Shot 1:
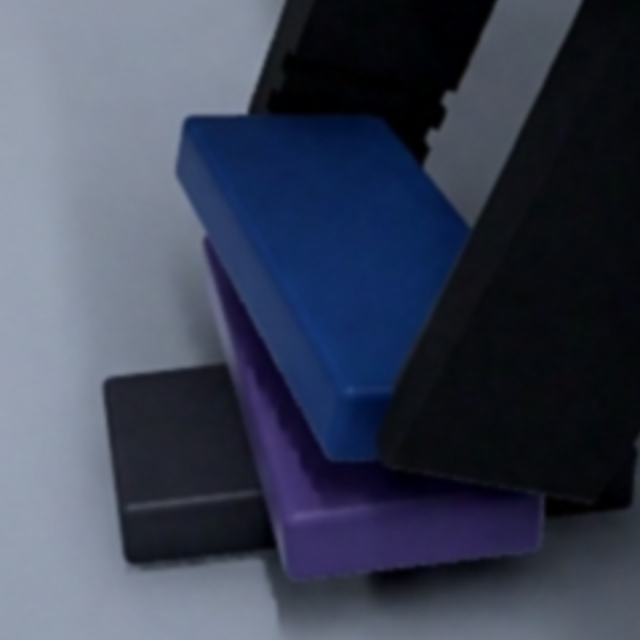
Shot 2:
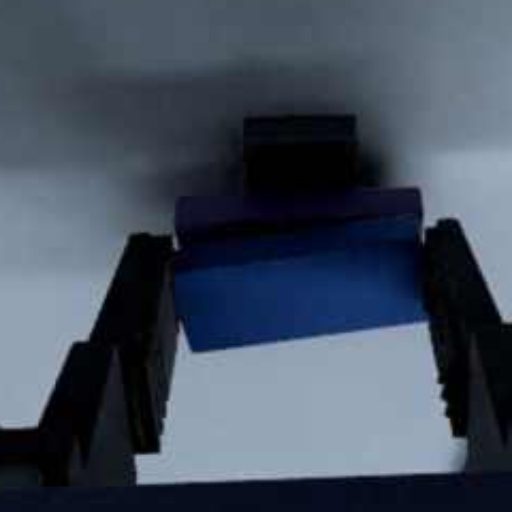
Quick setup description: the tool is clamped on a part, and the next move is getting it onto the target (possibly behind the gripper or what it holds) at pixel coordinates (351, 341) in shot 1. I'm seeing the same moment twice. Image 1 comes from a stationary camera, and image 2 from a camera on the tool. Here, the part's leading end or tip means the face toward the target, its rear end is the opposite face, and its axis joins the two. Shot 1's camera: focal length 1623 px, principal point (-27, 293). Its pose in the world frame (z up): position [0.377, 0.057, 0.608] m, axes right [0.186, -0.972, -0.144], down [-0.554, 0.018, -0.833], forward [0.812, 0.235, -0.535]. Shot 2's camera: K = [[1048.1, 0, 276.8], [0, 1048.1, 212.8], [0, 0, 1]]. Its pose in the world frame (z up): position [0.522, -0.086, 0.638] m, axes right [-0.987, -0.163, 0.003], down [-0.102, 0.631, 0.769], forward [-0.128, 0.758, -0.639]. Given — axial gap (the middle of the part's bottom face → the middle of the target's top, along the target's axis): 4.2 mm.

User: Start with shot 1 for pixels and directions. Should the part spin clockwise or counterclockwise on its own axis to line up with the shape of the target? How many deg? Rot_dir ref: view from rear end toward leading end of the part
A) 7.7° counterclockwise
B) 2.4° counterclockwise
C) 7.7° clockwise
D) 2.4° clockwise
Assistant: C
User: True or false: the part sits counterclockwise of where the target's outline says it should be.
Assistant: True.
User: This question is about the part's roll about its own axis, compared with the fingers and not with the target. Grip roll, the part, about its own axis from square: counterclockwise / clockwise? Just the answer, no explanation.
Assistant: Counterclockwise
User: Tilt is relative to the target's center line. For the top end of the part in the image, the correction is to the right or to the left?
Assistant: left
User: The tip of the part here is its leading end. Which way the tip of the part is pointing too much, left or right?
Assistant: It points too much to the left.
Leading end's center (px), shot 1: (349, 299)
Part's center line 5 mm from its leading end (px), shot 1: (362, 249)
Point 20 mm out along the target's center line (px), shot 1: (346, 133)
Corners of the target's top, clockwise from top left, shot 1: (198, 229), (405, 200), (552, 487), (282, 522)
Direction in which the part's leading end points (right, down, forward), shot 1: [-0.08, 0.84, 0.54]
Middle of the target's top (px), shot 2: (299, 253)
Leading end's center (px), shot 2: (300, 273)
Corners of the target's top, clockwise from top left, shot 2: (170, 222), (426, 213), (419, 282), (184, 290)
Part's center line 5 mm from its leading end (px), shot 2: (300, 292)
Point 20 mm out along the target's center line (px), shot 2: (301, 350)
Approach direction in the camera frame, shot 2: [0.00, -0.77, 0.64]
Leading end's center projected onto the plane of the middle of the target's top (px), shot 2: (299, 253)
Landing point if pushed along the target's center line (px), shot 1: (350, 340)
